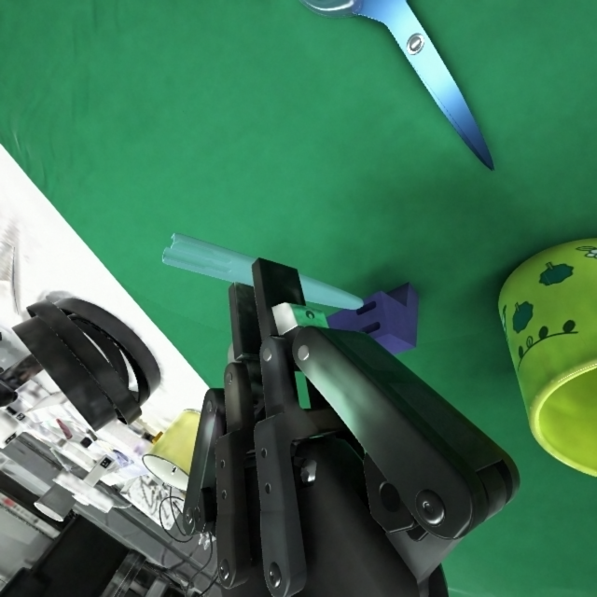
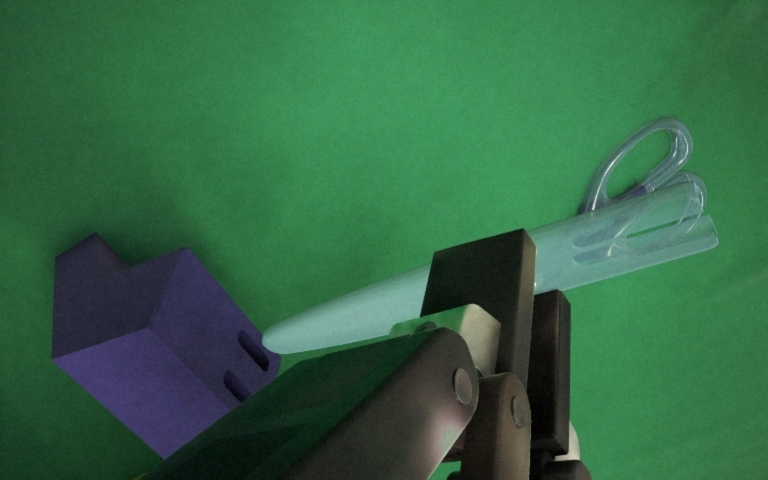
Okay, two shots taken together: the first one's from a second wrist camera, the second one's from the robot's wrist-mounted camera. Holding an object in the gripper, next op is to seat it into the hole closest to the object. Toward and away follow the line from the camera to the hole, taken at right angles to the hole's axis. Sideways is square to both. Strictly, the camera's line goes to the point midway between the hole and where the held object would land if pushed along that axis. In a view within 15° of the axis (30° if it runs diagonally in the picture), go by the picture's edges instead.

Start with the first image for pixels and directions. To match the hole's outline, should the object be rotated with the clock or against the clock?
with
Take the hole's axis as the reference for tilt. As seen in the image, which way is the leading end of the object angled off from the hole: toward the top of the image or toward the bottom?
top
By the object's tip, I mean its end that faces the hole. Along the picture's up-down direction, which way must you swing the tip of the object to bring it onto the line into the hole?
Downward
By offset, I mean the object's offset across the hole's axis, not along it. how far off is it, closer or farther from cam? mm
farther, 0.8 mm
